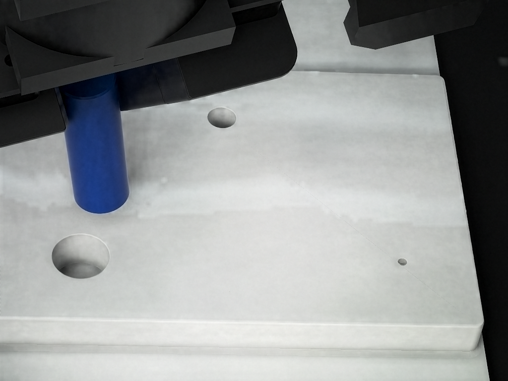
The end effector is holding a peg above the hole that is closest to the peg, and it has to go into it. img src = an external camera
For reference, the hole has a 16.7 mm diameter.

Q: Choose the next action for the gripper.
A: Swing the peg's back end 6° right, pivoting on its leading end. Move the peg 6 mm left and 6 mm closer to the camera. Then push it straight in.
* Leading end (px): [101, 193]
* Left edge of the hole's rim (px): [52, 255]
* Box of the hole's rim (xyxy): [52, 233, 109, 278]
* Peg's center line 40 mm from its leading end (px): [89, 99]
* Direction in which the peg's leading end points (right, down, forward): [0.02, 0.64, 0.77]
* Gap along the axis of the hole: 22 mm
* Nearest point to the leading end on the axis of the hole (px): [81, 207]
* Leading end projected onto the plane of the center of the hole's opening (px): [100, 241]
